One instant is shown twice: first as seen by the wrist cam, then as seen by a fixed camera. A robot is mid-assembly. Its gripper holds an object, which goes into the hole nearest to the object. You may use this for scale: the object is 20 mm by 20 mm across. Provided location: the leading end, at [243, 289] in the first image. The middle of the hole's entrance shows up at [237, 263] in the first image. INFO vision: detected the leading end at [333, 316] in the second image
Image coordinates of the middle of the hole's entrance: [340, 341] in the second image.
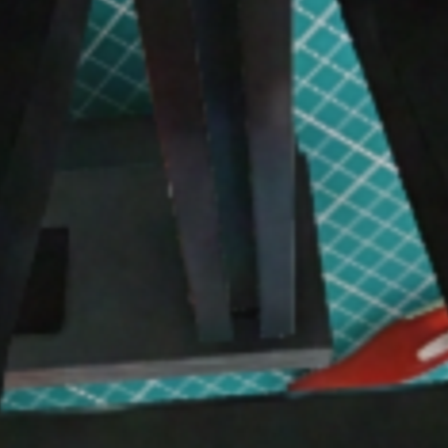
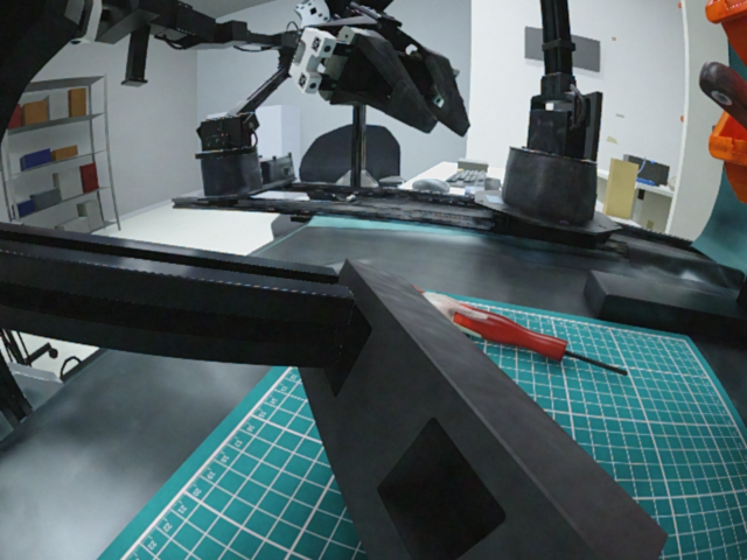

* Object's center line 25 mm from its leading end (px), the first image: [237, 234]
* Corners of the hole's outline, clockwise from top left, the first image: [187, 216], [280, 209], [292, 315], [190, 322]
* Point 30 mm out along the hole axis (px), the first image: [231, 223]
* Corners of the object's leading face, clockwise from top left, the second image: [332, 266], [355, 298], [335, 370], [317, 328]
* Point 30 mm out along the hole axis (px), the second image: [231, 314]
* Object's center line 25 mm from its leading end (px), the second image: [236, 306]
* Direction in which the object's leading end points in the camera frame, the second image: [0.89, 0.12, 0.44]
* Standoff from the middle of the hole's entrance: 4.6 mm
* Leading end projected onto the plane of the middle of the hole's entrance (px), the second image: [348, 319]
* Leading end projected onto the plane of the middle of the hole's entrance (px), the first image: [243, 294]
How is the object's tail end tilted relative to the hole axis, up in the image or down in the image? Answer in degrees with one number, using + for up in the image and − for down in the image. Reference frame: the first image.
10.2
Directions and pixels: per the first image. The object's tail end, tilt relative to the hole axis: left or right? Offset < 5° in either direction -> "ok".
ok
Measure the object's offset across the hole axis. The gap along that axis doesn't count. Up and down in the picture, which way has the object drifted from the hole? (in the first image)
Down
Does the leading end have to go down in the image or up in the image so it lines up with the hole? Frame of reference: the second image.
Down
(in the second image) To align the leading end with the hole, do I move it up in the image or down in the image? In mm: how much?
6.1 mm down
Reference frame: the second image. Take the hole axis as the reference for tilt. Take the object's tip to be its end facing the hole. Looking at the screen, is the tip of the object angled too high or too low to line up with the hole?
Too high
